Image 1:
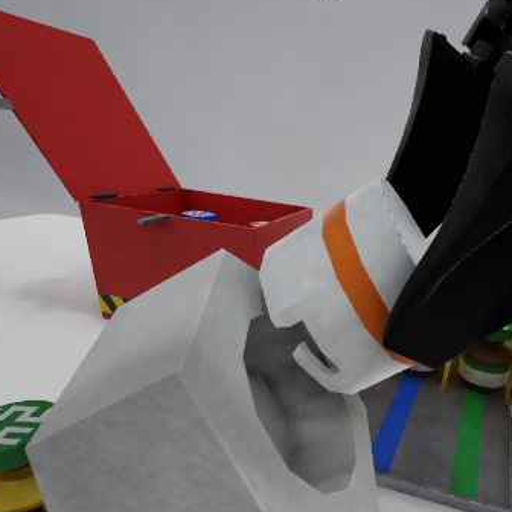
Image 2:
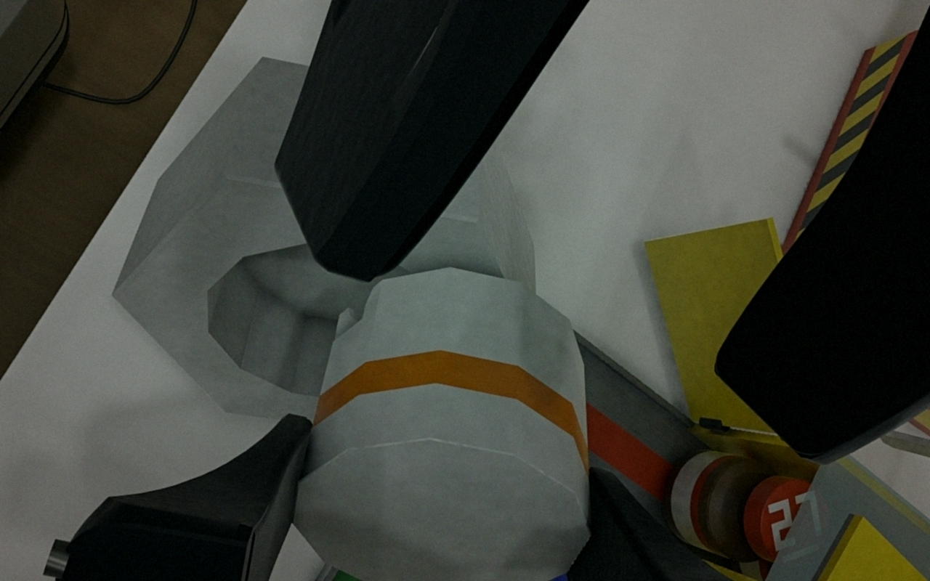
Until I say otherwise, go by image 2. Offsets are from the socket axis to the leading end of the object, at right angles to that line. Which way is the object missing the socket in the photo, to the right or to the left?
It's missing it to the right.
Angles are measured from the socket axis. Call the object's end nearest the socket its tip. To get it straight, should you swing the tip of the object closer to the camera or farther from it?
closer
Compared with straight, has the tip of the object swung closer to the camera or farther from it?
farther
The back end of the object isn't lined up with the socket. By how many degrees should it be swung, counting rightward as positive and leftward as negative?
+3°
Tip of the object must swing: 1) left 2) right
1
